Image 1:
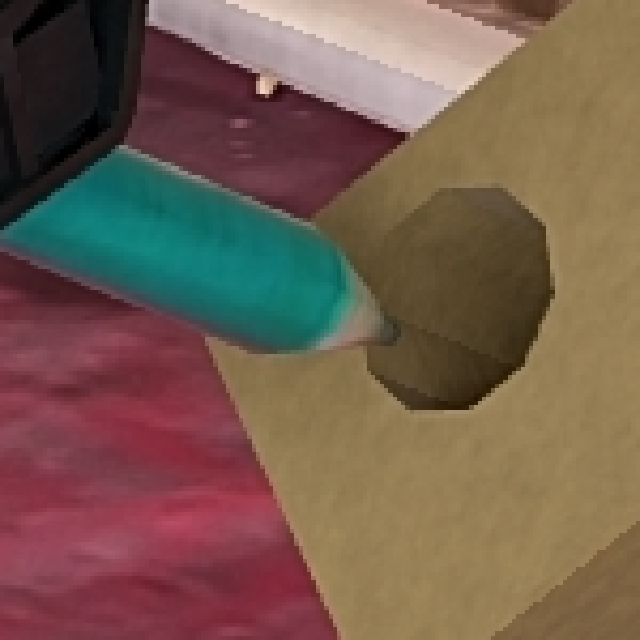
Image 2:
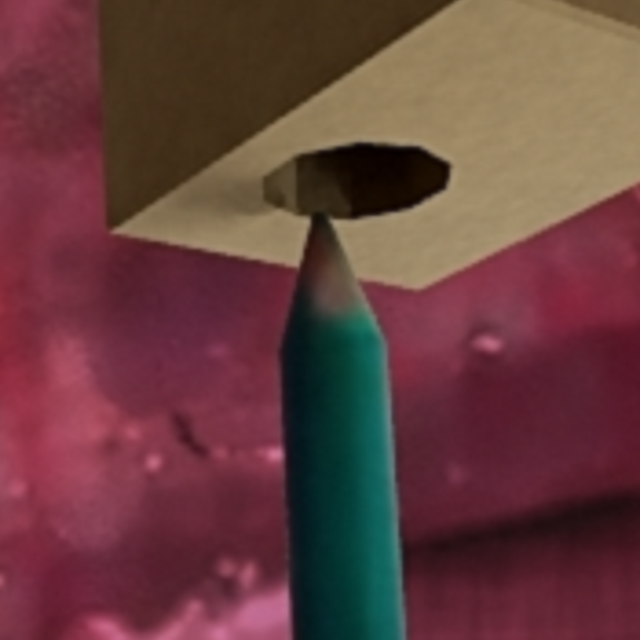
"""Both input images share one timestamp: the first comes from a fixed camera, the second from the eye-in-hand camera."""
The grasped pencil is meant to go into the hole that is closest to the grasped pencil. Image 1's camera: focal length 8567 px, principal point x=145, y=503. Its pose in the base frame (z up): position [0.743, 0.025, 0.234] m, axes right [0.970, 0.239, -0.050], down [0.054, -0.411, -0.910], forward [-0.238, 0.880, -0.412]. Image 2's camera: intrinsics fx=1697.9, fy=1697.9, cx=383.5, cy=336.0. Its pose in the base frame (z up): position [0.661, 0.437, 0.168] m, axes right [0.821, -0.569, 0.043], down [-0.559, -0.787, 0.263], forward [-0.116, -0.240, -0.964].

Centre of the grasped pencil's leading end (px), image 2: x=320, y=214
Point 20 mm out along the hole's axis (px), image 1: x=218, y=200
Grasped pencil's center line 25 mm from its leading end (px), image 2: x=340, y=599
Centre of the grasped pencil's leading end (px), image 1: x=393, y=335
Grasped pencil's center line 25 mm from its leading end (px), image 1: x=85, y=209
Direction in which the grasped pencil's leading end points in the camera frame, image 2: [-0.06, -0.95, 0.31]
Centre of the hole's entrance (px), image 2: x=356, y=183
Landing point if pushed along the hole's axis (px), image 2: x=319, y=203
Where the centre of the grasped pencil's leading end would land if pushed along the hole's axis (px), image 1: x=402, y=339
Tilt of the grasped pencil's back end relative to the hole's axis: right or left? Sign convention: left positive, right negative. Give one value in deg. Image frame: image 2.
1.2
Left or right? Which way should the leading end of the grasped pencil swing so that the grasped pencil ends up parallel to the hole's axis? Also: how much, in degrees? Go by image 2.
Left, 1.2 degrees
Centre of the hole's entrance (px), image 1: x=455, y=298
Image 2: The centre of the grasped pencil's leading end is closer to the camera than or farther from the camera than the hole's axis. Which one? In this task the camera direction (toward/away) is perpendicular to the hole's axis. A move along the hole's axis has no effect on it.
Farther
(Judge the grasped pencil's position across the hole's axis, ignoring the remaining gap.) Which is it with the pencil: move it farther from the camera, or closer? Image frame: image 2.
Move it closer to the camera, 2.9 mm.
